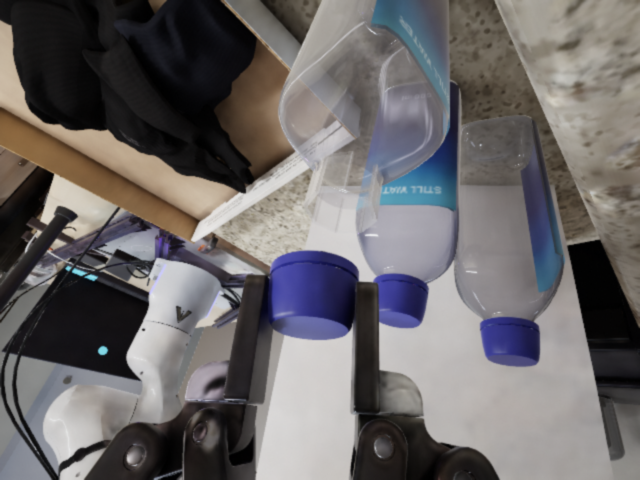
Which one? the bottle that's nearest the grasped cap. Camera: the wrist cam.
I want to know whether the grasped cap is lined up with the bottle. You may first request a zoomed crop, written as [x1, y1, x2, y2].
[230, 140, 470, 380]
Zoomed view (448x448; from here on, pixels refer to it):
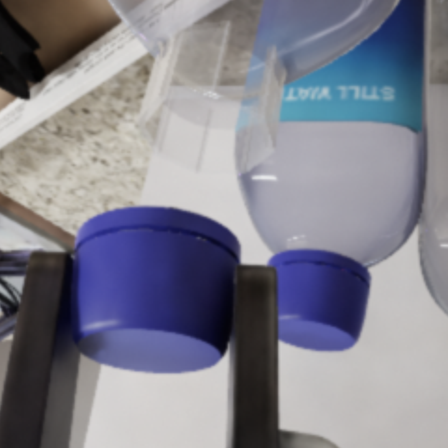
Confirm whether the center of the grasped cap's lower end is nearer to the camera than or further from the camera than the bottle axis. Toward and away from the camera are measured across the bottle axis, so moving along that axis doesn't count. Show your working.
Leading end at [158, 243], bottle at [205, 137]
Gap along the axis ≈ 16.7 mm
Pushed straight on, it lands at [175, 172]
Its miss has a component of 41.2 px further from the camera
Scale that way ≈ 2.87 px/mm
Offset = 41.2 / 2.87 = 14.4 mm
Answer: Further
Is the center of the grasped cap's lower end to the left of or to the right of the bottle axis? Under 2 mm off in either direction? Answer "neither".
Left
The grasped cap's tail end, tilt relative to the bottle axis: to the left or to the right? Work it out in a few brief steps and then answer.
Leading end at [158, 243]
20 mm back along its center line: [149, 345]
If it were straight, that would be at [134, 343]
The difference has a component of 15.3 px to the right
At about 5.68 px/mm, that's 15.3 / 5.68 = 2.7 mm
Its tail end leans asin(2.7 / 20) = 8° that way, so its leading end points to the left
Answer: Right
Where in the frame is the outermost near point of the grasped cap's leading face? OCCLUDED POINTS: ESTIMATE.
[166, 202]
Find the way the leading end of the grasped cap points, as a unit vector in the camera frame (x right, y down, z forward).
[0.07, -0.84, 0.53]
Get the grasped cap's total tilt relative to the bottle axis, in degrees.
8 degrees
